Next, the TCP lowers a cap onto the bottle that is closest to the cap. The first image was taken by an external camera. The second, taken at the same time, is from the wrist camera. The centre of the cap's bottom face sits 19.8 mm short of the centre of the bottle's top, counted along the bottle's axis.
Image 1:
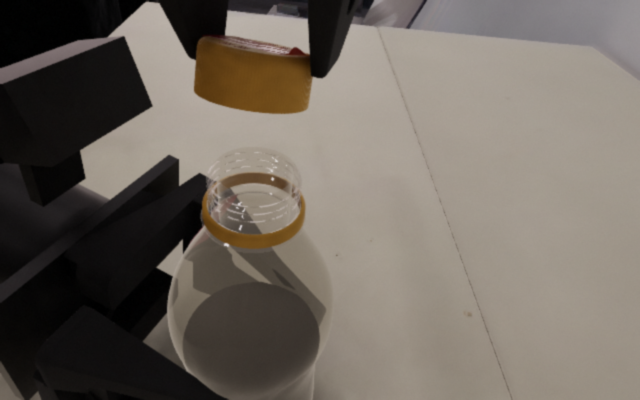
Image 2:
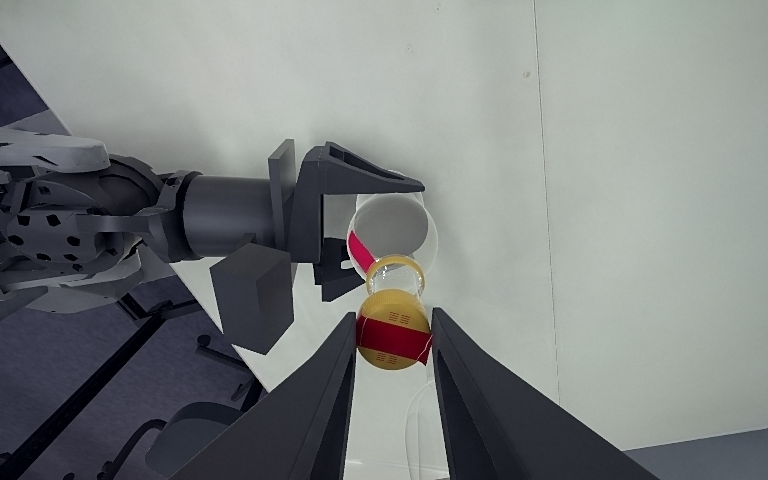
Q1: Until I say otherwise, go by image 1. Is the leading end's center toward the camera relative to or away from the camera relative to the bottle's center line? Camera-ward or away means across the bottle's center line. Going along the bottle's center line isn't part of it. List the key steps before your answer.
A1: Image 1: leading end at (252, 97), bottle at (255, 170)
Image 2: leading end at (391, 321), bottle at (396, 300)
Let g be the gap along the axis, d the offset away from image 1's camera, and s the offset to the right in image 1
s ≈ -0.7 mm
In image 1 it looks 19.2 mm out along the axis: 0.8 g + 0.6 d = 19.2
In image 2 it looks 8.9 mm out along the axis: 0.64 g - 0.73 d - 0.26 s = 8.9
Solving: g = 19.9 mm, d = 5.5 mm
Answer: away

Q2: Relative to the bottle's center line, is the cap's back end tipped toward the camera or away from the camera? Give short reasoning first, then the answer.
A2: Leading end at (252, 97)
10 mm back along its center line: (256, 58)
If it were straight, that would be at (252, 60)
The difference has a component of 3.9 px away from the camera
At about 1.59 px/mm, that's 3.9 / 1.59 = 2.5 mm
Its back end leans asin(2.5 / 10) = 14° that way, so its leading end points toward the camera
Answer: away

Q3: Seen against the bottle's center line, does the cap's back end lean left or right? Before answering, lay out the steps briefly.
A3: Leading end at (252, 97)
10 mm back along its center line: (256, 58)
If it were straight, that would be at (252, 60)
The difference has a component of 4.3 px right
At about 4.04 px/mm, that's 4.3 / 4.04 = 1.1 mm
Its back end leans asin(1.1 / 10) = 6° that way, so its leading end points left
Answer: right

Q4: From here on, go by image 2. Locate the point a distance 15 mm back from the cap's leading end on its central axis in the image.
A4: (393, 341)

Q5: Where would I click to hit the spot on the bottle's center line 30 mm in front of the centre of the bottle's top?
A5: (399, 349)

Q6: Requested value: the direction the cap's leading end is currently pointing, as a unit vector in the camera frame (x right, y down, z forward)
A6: [0.00, -0.21, 0.98]

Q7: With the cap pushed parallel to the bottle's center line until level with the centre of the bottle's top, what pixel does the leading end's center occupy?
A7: (390, 292)

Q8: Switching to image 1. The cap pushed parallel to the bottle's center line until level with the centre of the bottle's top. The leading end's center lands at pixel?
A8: (252, 159)
